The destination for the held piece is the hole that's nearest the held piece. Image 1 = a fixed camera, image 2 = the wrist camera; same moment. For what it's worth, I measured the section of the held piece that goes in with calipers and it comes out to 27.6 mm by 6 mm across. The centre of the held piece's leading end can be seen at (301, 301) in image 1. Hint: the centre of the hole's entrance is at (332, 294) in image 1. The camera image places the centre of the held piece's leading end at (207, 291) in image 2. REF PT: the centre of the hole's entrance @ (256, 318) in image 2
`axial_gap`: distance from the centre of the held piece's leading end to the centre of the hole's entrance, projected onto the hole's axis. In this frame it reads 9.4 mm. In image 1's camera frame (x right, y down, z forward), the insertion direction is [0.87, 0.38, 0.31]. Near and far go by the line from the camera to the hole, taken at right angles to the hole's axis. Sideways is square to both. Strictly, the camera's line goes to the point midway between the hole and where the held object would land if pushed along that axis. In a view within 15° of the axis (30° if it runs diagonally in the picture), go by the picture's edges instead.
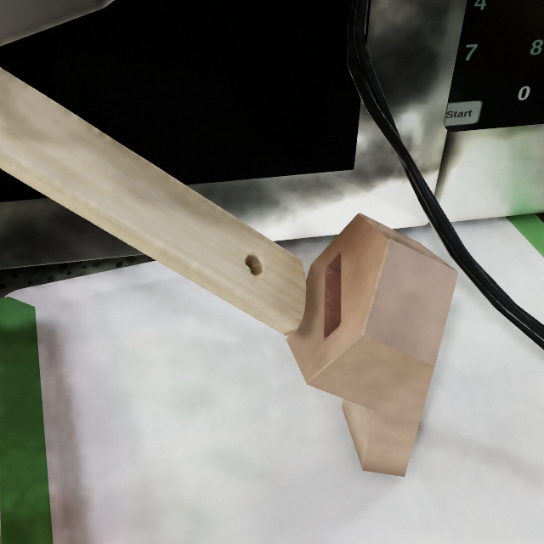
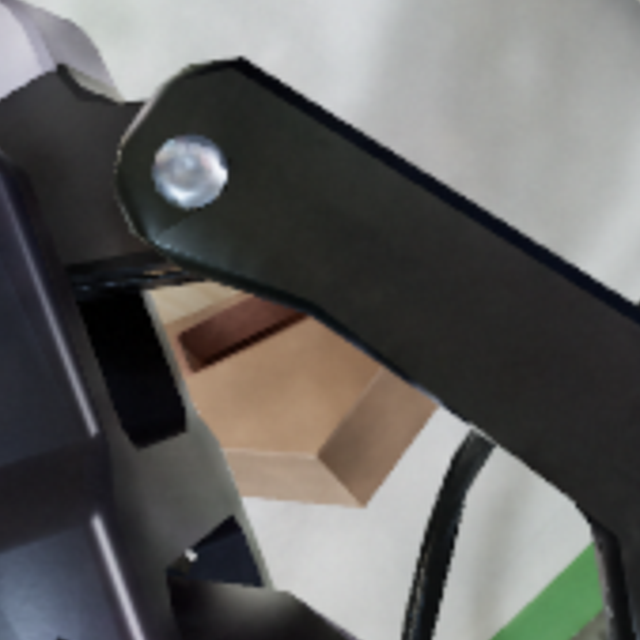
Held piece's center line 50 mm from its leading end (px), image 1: (173, 222)
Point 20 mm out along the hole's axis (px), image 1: (279, 270)
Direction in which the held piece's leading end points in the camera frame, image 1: [0.73, 0.46, 0.50]
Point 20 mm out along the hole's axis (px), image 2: (214, 269)
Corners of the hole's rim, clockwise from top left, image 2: (176, 335), (321, 261), (341, 301), (191, 375)
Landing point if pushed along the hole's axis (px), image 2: (227, 314)
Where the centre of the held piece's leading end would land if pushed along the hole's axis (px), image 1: (326, 312)
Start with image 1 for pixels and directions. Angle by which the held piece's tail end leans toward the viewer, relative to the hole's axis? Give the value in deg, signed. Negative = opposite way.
+12
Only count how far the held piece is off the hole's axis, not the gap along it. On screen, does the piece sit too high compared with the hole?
No
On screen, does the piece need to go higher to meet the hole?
Yes
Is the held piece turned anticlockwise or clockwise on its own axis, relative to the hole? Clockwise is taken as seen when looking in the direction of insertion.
Clockwise
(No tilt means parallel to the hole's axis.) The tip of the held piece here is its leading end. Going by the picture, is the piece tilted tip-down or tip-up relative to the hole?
tip-down
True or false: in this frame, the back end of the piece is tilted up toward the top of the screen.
True
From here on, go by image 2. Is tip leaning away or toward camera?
away
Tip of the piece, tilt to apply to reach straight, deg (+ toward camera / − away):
12°
